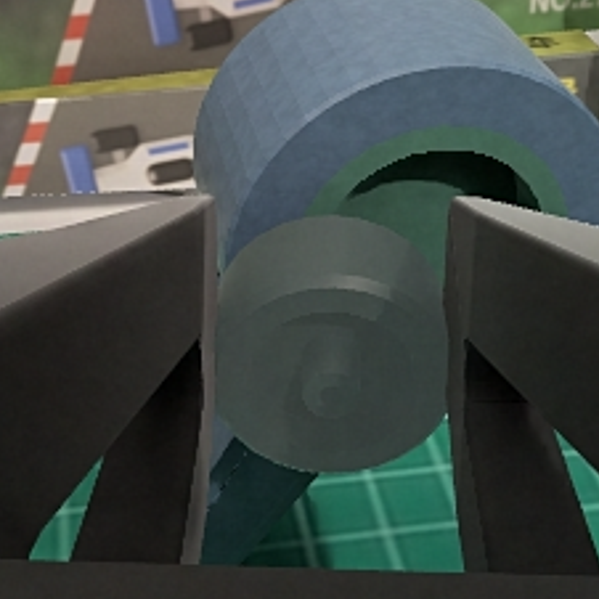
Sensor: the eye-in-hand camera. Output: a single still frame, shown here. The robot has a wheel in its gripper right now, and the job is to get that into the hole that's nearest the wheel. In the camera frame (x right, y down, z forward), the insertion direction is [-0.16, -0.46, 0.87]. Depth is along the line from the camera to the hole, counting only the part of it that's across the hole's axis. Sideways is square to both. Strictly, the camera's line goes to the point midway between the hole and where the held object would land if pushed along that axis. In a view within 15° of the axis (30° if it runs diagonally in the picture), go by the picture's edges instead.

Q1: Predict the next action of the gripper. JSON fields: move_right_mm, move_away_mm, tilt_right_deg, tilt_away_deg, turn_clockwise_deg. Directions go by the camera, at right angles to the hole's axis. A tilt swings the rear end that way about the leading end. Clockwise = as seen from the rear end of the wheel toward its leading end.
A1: {"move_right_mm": 11.1, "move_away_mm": 6.1, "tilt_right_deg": 11, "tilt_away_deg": 6, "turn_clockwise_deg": 0}
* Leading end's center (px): (329, 309)
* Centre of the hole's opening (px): (430, 254)
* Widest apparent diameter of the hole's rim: 236 px
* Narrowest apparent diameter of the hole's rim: 189 px
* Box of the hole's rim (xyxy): [316, 150, 543, 350]
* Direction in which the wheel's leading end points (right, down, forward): [0.06, -0.45, 0.89]

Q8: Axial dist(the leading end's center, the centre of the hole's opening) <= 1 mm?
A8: No
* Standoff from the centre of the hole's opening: 9 mm
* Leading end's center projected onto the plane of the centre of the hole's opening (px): (308, 257)
